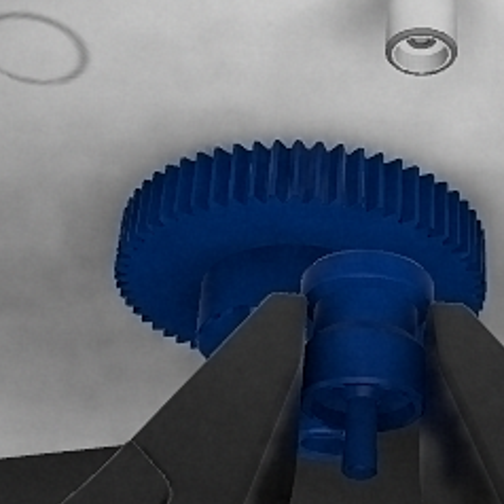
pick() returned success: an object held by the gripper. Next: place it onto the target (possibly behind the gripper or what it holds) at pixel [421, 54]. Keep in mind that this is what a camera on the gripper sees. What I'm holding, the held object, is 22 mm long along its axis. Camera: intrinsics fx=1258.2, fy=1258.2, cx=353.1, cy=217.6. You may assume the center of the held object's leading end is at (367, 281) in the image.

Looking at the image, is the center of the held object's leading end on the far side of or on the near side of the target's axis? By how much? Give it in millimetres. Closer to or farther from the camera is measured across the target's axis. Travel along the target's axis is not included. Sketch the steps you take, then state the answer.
Leading end at (367, 281), target at (421, 54)
Gap along the axis ≈ 26.6 mm
Pushed straight on, it lands at (374, 87)
Its miss has a component of 33.8 px to the far side
Scale that way ≈ 5.23 px/mm
Offset = 33.8 / 5.23 = 6.5 mm
So: 6.5 mm to the far side
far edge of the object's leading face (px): (367, 313)
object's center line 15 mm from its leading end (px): (362, 407)
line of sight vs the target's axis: 51°
